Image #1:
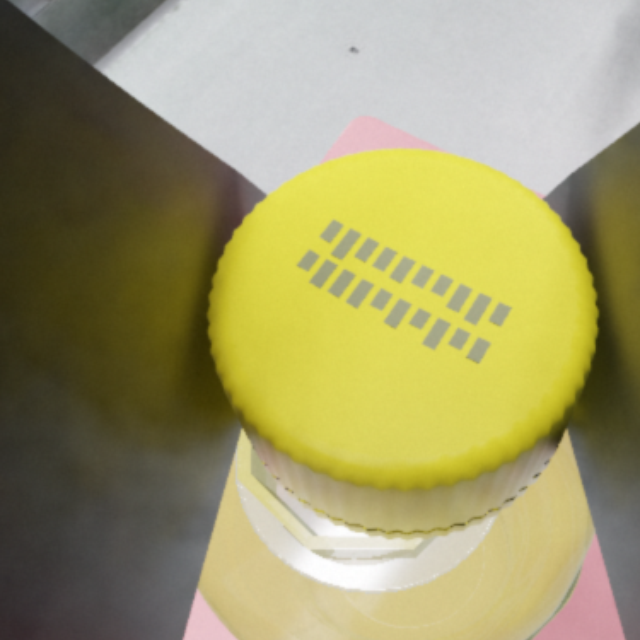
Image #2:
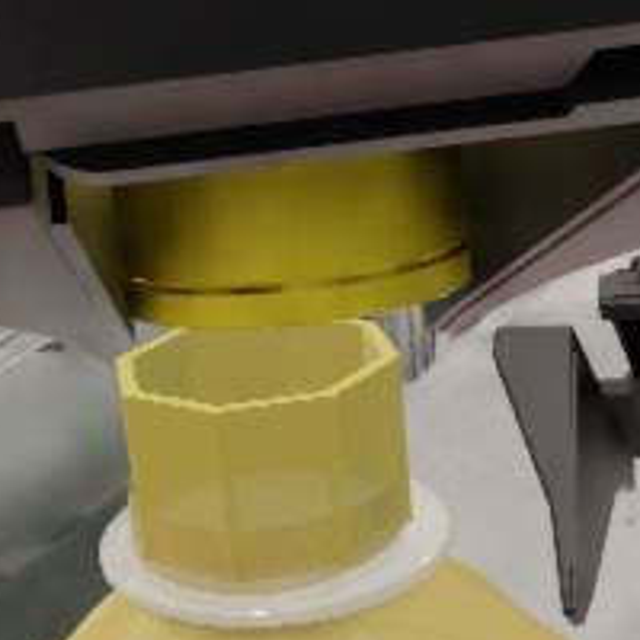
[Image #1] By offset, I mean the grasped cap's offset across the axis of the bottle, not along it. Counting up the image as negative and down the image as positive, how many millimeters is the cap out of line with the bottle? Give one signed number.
-4.1 mm

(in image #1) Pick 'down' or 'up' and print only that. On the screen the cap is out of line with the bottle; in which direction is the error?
up

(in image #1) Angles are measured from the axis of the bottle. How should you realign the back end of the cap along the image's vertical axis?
Tilt it down

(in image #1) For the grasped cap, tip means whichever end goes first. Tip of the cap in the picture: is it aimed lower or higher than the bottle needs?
lower

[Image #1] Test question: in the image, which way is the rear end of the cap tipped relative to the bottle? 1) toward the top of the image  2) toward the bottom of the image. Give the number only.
1

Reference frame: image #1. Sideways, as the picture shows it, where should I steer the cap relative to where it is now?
Further left
